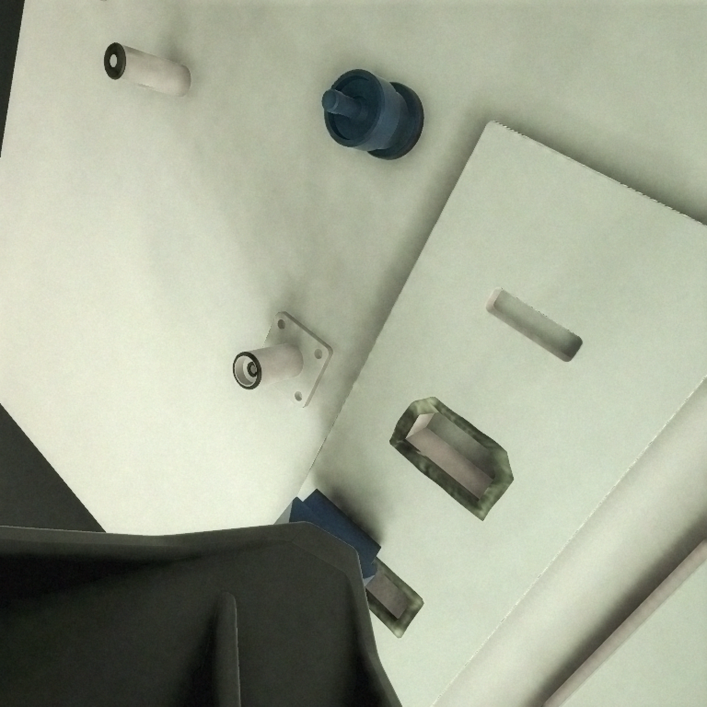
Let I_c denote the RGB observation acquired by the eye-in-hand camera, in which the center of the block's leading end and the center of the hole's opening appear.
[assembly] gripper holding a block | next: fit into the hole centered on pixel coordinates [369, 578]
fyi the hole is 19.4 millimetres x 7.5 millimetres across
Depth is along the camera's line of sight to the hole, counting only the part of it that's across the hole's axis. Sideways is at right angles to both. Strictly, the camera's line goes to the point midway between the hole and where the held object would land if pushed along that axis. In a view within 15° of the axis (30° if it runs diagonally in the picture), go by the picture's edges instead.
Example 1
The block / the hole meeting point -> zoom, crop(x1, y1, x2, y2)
crop(160, 347, 520, 707)
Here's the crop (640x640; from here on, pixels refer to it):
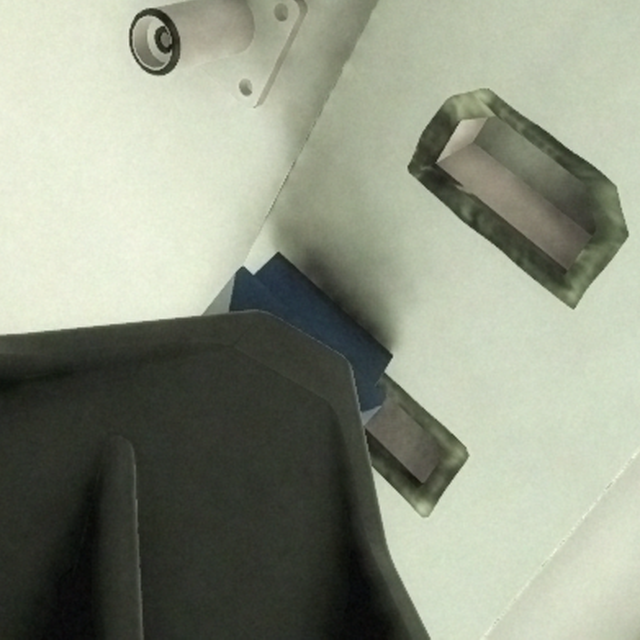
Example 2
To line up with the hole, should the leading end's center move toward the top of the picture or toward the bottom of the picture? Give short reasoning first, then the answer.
Leading end at [320, 320], hole at [372, 412]
Gap along the axis ≈ 3.2 mm
Pushed straight in, it lands at [335, 310]
Its miss has a component of 103.2 px toward the top of the picture
Scale that way ≈ 8.51 px/mm
Offset = 103.2 / 8.51 = 12.1 mm
Answer: down
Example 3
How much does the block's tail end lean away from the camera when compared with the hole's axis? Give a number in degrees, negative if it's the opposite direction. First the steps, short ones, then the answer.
If it were straight, the block would be seen about 43° from end-on
It's seen about 31° from end-on
Its tail end leans 43 - 31 = 12° nearer to the camera, so its leading end points further from the camera
Answer: -12
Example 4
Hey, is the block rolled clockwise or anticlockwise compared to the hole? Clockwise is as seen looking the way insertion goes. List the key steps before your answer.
Across its leading end, its midline runs from [263, 269] to [378, 373]
Matched to the hole, that would run from [258, 276] to [383, 366]
So it's rolled about 7° clockwise
Answer: clockwise
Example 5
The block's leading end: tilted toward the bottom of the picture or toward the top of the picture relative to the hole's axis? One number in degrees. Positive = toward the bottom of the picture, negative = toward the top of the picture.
-9
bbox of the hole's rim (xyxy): [303, 336, 447, 490]
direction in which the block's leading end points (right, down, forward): [0.31, -0.13, 0.94]
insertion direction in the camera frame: [0.55, -0.15, 0.82]
